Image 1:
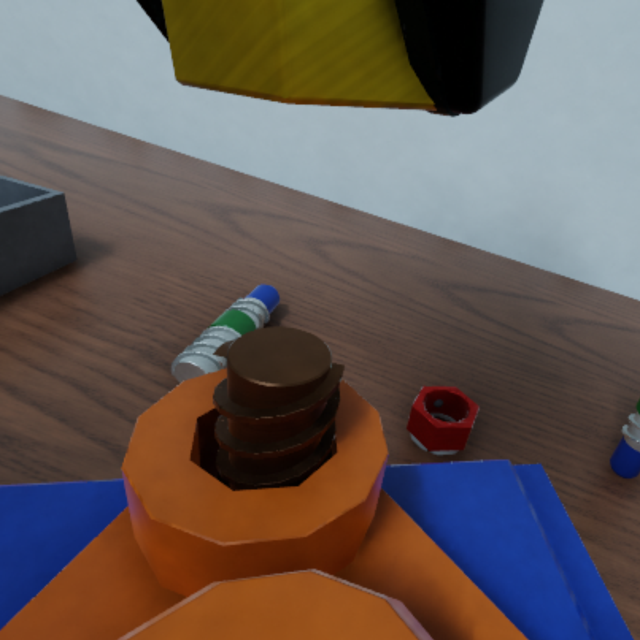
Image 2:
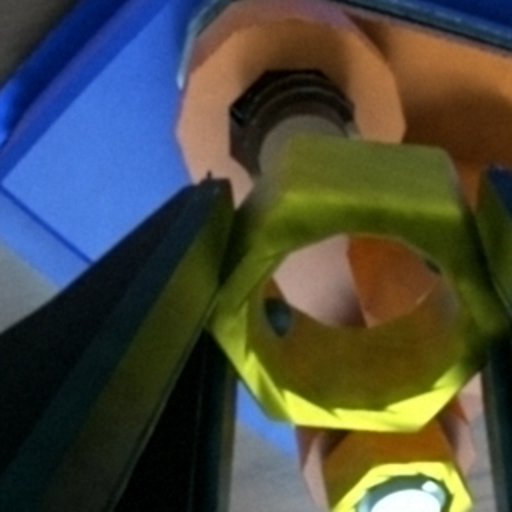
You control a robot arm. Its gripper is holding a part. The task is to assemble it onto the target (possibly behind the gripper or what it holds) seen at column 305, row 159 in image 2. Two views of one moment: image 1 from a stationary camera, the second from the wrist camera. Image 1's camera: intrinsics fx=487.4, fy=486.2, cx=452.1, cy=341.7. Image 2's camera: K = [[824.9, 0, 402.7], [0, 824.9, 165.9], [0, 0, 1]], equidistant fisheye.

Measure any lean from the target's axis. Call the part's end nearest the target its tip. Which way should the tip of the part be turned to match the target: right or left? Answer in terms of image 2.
Left
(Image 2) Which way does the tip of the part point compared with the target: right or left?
Right
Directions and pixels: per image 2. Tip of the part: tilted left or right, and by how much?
Right by 9°
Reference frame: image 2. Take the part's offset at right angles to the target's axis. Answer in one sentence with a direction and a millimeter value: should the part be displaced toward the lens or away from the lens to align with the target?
It should be displaced 3.3 mm away from the lens.
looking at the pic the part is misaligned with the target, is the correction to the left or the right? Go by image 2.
to the left
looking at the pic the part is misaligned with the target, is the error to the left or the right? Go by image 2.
to the right
